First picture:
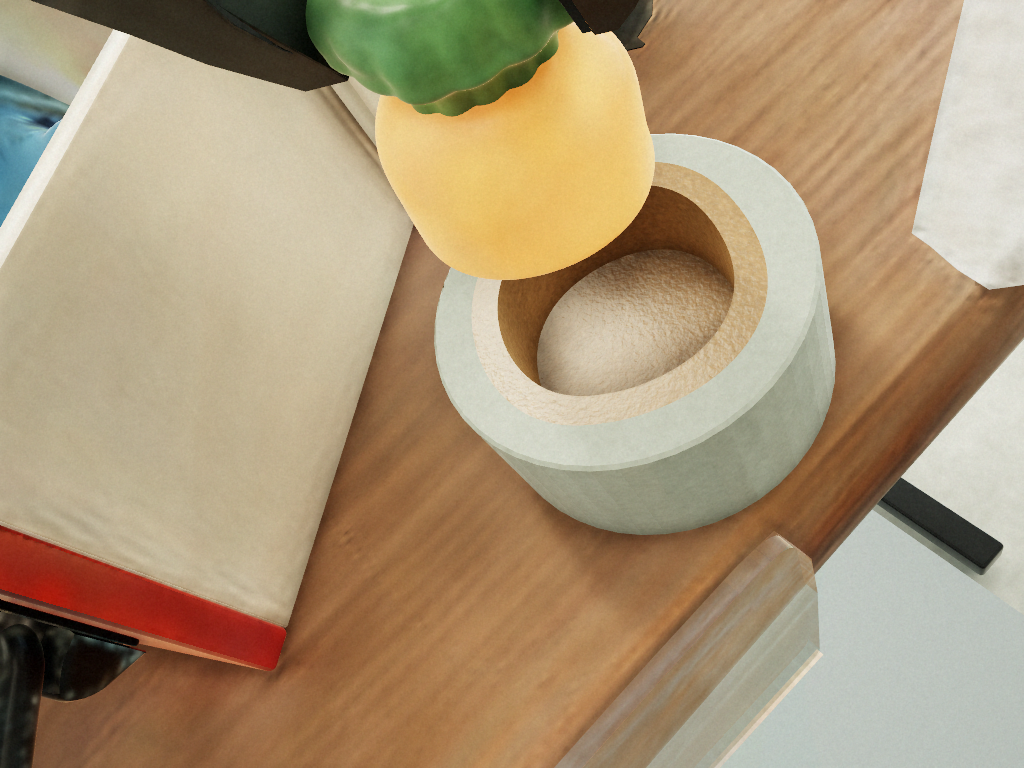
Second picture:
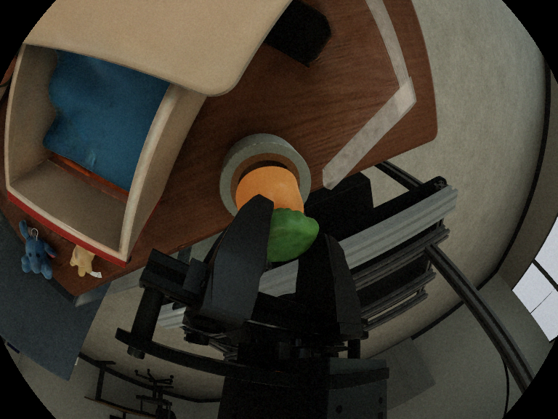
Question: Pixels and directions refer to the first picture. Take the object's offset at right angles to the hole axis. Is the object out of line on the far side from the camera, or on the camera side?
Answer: On the far side from the camera, 7.5 mm.

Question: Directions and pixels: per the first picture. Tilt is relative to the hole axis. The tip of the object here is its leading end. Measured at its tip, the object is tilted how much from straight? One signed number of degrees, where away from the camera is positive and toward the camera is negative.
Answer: +8°

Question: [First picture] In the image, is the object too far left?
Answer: Yes

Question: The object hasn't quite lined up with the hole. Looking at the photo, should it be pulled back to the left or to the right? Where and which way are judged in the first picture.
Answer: It should be pulled back to the right.

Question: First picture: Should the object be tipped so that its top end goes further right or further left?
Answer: left

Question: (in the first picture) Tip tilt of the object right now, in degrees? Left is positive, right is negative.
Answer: +3°
